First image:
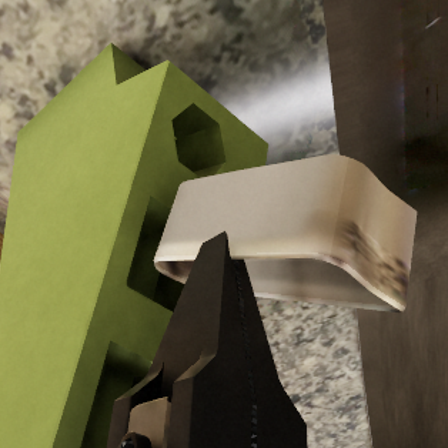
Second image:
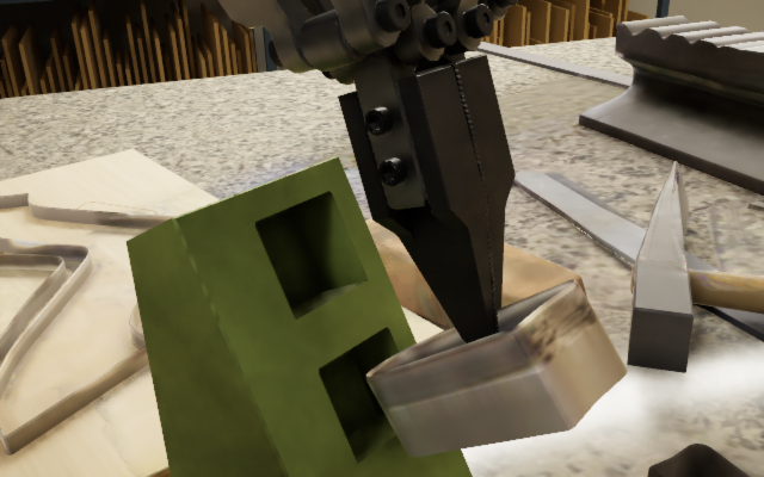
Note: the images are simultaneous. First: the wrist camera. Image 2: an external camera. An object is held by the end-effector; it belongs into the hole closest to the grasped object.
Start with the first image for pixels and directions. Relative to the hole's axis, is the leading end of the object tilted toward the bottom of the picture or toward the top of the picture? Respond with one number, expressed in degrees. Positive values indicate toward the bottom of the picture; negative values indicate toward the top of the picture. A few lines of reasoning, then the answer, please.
Leading end at [176, 236]
50 mm back along its center line: [349, 233]
If it were straight, that would be at [356, 198]
The difference has a component of 32.9 px toward the bottom of the picture
At about 5.5 px/mm, that's 32.9 / 5.5 = 6.0 mm
Its tail end leans asin(6.0 / 50) = 7° that way, so its leading end points toward the top of the picture
Answer: -7
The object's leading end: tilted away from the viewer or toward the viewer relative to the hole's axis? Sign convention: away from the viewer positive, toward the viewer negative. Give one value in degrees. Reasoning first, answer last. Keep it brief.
Leading end at [176, 236]
50 mm back along its center line: [349, 233]
If it were straight, that would be at [356, 198]
The difference has a component of 12.5 px toward the viewer
At about 2.6 px/mm, that's 12.5 / 2.6 = 4.8 mm
Its tail end leans asin(4.8 / 50) = 6° that way, so its leading end points away from the viewer
Answer: +6
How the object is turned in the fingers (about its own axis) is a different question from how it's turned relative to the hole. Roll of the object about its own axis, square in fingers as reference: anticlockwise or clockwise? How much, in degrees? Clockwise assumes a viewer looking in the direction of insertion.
1° clockwise
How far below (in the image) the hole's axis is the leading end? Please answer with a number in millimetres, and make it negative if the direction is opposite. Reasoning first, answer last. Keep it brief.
Leading end at [176, 236], hole at [172, 259]
Gap along the axis ≈ 2.8 mm
Pushed straight in, it lands at [168, 238]
Its miss has a component of 21.2 px toward the top of the picture
Scale that way ≈ 4.15 px/mm
Offset = 21.2 / 4.15 = 5.1 mm
Answer: -5.1
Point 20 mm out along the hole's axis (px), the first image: [233, 248]
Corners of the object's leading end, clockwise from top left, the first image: [175, 191], [201, 208], [177, 282], [149, 267]
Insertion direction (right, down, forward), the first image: [-0.69, 0.32, 0.65]
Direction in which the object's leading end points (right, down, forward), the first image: [-0.64, 0.21, 0.74]
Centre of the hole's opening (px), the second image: [373, 392]
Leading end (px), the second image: [396, 403]
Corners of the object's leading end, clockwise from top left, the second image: [361, 375], [388, 357], [429, 430], [403, 451]
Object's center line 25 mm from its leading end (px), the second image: [466, 381]
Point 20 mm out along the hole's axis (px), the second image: [432, 387]
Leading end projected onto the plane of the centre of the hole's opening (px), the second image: [388, 404]
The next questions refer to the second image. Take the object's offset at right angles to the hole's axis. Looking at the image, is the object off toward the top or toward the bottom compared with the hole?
It's off toward the bottom of the image.
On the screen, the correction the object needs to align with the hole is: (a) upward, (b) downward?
(a) upward
